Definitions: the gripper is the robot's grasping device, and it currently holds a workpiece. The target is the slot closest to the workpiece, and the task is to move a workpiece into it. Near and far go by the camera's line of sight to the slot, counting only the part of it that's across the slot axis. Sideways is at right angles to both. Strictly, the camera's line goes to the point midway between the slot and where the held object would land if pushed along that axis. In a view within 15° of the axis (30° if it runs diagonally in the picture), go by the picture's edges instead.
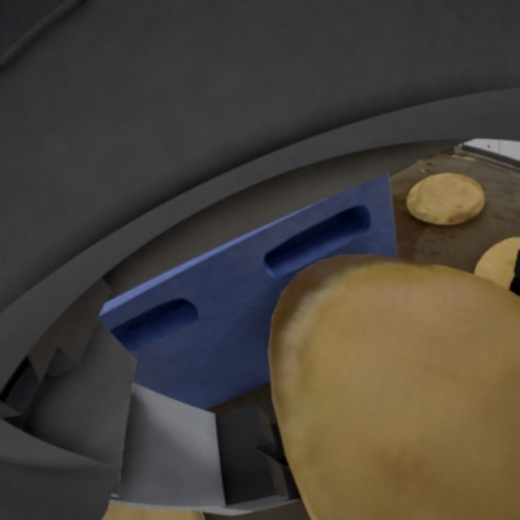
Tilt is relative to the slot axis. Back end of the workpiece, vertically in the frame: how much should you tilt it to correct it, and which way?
4°, down
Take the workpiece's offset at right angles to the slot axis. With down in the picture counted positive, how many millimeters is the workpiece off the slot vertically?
11.1 mm
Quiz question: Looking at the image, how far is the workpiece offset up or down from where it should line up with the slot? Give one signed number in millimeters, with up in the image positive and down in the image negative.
-11.1 mm
